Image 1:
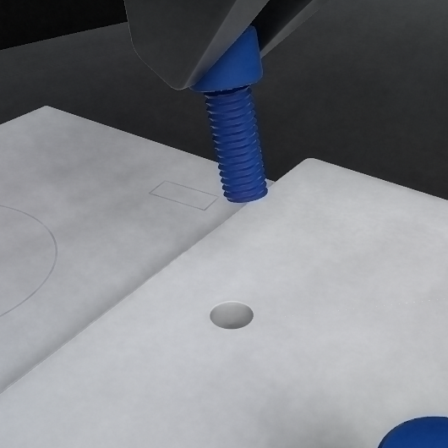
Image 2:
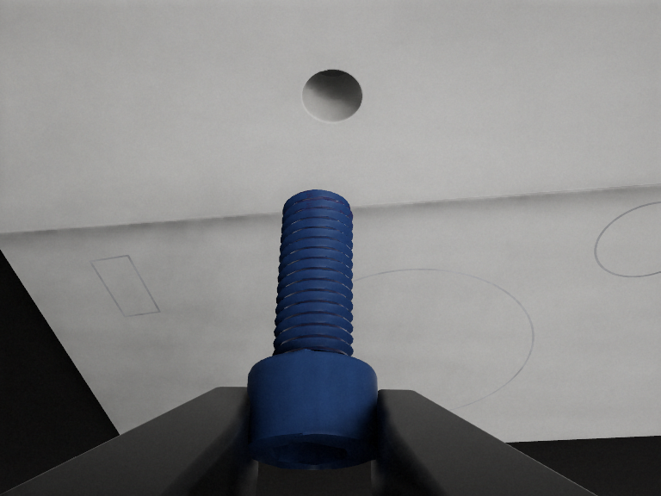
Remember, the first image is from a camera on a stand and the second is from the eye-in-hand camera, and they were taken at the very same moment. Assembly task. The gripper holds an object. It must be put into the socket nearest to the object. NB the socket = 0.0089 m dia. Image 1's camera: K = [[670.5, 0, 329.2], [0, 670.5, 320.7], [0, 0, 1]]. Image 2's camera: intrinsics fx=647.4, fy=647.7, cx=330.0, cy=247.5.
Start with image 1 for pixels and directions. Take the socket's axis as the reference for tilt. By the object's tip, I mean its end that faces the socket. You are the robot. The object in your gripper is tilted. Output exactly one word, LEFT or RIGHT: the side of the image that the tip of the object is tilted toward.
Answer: RIGHT

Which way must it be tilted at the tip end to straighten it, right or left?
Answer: left

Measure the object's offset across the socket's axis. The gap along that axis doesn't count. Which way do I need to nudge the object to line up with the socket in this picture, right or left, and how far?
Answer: Left, 3.2 mm

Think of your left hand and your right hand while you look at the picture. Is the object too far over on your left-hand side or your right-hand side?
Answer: It's too far over on the right-hand side.

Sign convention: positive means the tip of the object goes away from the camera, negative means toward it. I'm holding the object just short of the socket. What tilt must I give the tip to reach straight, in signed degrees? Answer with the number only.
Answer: 9
